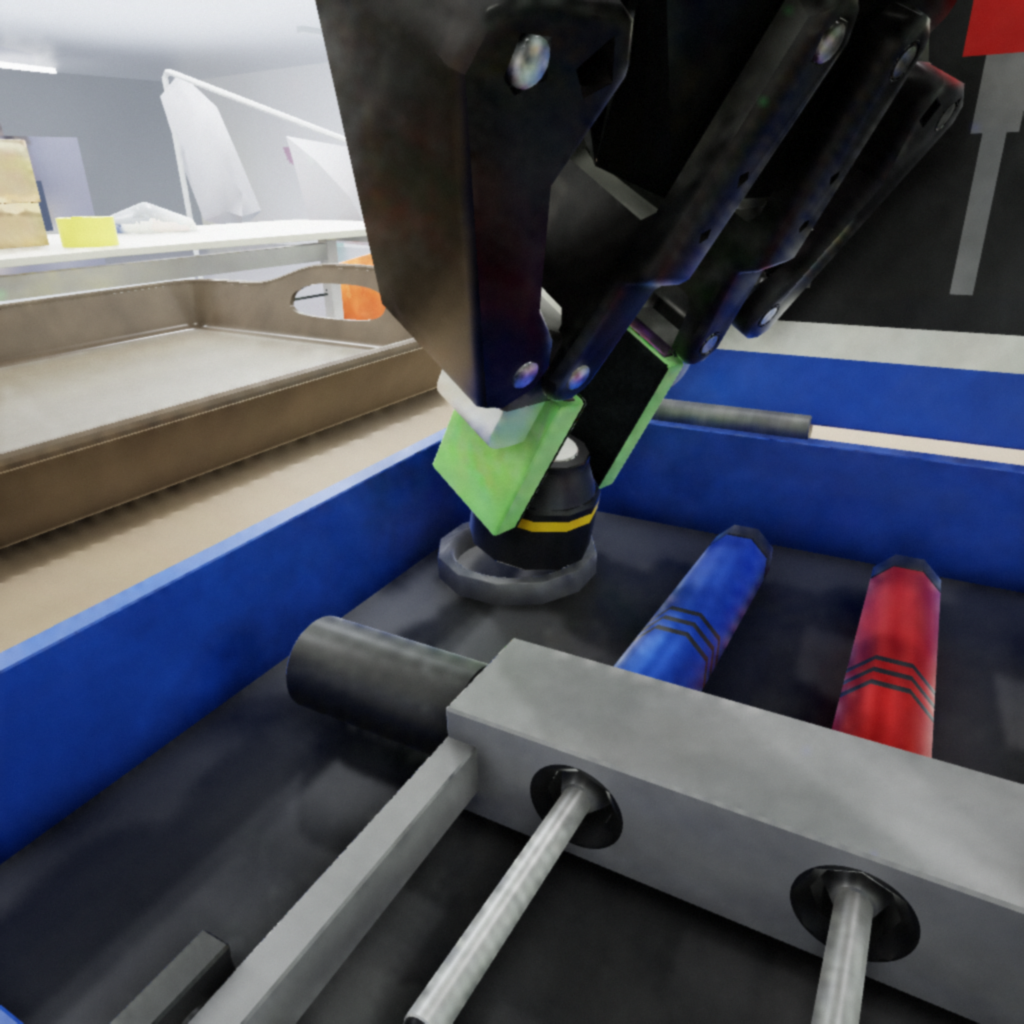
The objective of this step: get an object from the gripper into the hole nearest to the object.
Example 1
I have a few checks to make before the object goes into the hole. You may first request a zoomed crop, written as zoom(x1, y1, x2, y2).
zoom(360, 370, 680, 690)
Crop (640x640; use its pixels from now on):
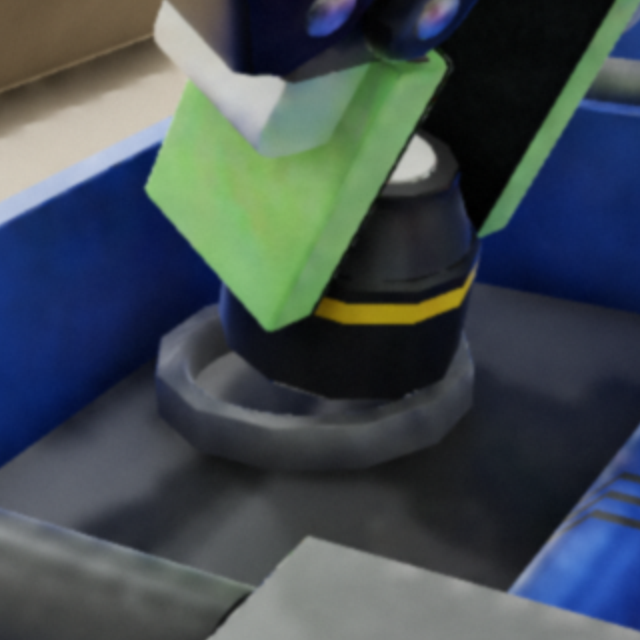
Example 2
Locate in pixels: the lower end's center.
(337, 334)
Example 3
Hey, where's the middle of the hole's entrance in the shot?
(313, 350)
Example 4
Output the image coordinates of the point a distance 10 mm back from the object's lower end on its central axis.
(350, 263)
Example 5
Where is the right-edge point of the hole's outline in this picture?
(443, 348)
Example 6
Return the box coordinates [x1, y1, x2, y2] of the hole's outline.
[185, 296, 442, 412]
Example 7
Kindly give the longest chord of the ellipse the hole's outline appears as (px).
257 px
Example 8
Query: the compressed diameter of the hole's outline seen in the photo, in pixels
116 px
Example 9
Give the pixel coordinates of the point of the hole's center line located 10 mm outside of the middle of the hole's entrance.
(311, 275)
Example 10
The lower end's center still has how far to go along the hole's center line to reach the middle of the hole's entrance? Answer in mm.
4 mm
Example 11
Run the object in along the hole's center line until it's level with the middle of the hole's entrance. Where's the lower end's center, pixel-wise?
(338, 361)
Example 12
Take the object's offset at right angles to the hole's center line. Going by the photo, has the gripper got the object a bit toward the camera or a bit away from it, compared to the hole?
A bit toward the camera, 3 mm.
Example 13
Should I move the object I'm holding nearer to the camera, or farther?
I should move it farther.
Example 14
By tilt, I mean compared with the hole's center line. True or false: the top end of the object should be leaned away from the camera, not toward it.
True
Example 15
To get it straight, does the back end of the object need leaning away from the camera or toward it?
Away from the camera
